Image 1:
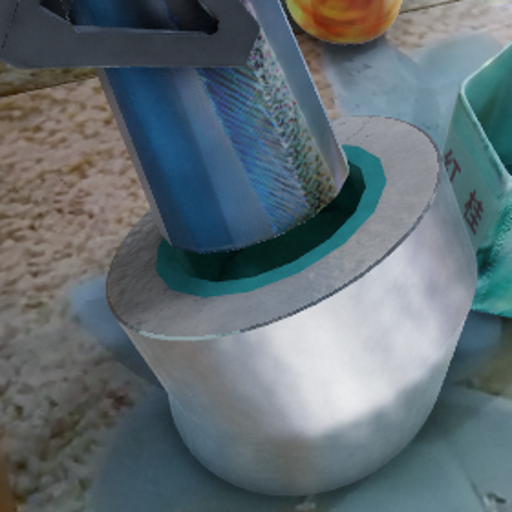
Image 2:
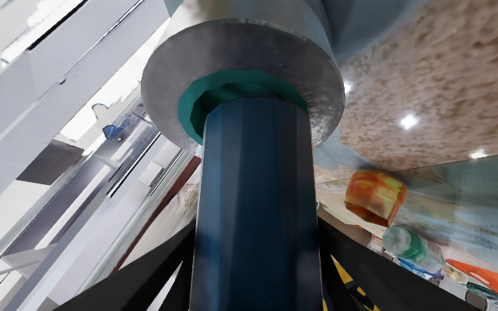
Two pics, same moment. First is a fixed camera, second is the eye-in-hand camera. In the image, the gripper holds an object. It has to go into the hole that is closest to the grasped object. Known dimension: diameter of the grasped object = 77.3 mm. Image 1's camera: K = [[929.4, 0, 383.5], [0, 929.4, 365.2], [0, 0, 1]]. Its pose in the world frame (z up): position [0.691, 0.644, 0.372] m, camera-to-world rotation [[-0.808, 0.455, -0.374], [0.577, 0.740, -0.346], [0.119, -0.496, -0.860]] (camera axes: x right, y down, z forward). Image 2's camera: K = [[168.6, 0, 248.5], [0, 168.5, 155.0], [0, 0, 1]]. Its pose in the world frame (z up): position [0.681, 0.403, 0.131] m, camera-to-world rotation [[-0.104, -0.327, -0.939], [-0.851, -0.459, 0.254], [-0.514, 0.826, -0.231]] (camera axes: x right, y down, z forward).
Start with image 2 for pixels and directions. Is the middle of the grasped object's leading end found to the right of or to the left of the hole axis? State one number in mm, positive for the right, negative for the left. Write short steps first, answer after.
Leading end at (257,132), hole at (243,127)
Gap along the axis ≈ 4.2 mm
Pushed straight in, it lands at (257,128)
Its miss has a component of 13.7 px to the right
Scale that way ≈ 1.3 px/mm
Offset = 13.7 / 1.3 = 10.5 mm
So: 10.5
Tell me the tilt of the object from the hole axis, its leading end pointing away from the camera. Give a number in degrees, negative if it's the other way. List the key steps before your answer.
If it were straight, the object would be seen about 53° from end-on
It's seen about 57° from end-on
Its rear end leans 57 - 53 = 4° further from the camera, so its leading end points nearer to the camera
So: -4
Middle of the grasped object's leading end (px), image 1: (255,196)
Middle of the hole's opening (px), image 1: (268,214)
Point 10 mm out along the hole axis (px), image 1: (257,193)
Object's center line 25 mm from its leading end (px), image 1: (231,139)
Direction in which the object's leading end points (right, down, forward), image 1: [0.27, 0.74, 0.61]
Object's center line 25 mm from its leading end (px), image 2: (256,163)
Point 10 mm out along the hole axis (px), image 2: (242,138)
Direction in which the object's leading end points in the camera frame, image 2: [0.03, -0.90, 0.43]
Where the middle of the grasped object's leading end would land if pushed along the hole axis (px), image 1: (259,205)
